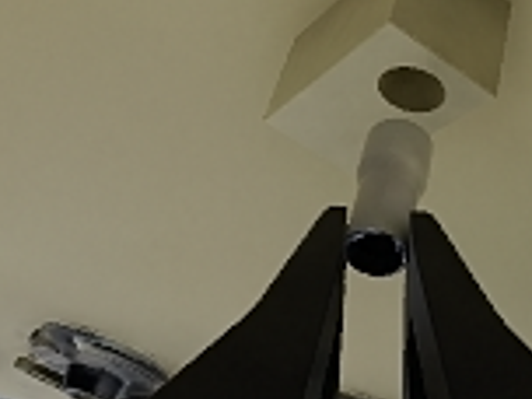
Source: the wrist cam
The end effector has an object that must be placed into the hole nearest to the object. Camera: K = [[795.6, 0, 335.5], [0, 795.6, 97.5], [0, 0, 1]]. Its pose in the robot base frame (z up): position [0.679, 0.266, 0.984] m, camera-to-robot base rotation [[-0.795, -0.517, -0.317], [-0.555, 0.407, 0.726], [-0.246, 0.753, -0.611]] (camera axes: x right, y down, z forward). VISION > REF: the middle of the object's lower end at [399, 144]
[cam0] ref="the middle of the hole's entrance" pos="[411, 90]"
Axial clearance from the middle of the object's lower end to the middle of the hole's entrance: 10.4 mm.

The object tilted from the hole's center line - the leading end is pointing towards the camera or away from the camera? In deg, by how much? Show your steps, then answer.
If it were straight, the object would be seen about 54° from end-on
It's seen about 39° from end-on
Its back end leans 54 - 39 = 15° towards the camera, so its leading end points away from the camera
Answer: 15° away
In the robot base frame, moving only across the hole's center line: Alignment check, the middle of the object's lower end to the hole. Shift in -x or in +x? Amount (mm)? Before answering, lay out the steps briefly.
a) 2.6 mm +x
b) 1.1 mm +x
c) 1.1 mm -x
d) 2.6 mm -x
Move right ≈ -0.2 mm, along [-0.86, -0.50, 0.00]
Move away from the camera ≈ -1.8 mm, along [-0.50, 0.86, 0.00]
x: -0.2 × -0.86 + -1.8 × -0.5 = 1.1 mm
Answer: b
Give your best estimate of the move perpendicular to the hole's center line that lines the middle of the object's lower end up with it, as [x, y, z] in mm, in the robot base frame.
[1.1, -1.5, 0.0]
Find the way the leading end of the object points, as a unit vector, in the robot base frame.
[-0.12, 0.24, -0.96]
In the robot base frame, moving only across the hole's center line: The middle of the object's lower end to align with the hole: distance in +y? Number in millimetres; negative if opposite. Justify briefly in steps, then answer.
Move right ≈ -0.2 mm, along [-0.86, -0.50, 0.00]
Move away from the camera ≈ -1.8 mm, along [-0.50, 0.86, 0.00]
y: -0.2 × -0.5 + -1.8 × 0.86 = -1.4 mm
Answer: -1.4
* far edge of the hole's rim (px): [406, 111]
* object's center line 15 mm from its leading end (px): [385, 206]
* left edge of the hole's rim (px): [377, 81]
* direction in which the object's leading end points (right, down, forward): [0.20, -0.57, 0.80]
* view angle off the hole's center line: 50°
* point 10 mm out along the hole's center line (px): [400, 136]
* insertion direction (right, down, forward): [0.25, -0.75, 0.61]
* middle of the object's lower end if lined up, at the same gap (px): [399, 138]
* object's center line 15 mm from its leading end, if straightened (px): [380, 222]
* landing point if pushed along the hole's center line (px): [411, 97]
